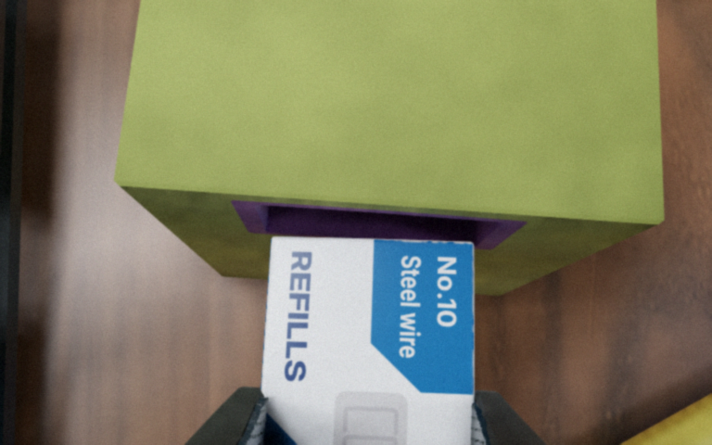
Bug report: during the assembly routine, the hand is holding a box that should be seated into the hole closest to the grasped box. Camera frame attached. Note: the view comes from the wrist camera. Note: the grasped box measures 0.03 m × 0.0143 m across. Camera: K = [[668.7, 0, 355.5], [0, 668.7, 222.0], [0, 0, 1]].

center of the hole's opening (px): x=375, y=227
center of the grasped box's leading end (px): x=372, y=247
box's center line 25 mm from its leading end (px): x=367, y=412
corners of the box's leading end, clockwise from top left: x=270, y=234, x=474, y=240, x=463, y=258, x=283, y=252
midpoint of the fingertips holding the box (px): x=365, y=422
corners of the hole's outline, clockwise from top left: x=253, y=203, x=504, y=221, x=475, y=247, x=266, y=232
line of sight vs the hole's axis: 77.6°
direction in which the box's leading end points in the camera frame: [0.04, -0.97, 0.23]
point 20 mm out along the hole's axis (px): x=367, y=361
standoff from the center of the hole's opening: 2 mm
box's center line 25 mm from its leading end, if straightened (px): x=362, y=412
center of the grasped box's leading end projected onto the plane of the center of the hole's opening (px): x=373, y=232
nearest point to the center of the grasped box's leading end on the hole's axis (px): x=374, y=242
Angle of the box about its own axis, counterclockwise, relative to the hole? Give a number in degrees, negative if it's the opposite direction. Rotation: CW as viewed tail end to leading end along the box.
+4.3
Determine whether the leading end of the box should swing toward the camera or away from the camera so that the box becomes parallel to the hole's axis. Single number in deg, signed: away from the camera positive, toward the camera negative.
-0.5
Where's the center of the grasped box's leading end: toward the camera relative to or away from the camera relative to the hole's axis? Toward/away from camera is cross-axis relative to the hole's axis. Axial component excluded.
away
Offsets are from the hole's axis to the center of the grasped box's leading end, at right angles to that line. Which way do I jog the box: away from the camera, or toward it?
toward
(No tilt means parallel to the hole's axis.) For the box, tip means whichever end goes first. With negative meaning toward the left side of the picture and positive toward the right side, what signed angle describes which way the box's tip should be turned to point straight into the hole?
+1.6°
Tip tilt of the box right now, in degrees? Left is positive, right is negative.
+1.6°
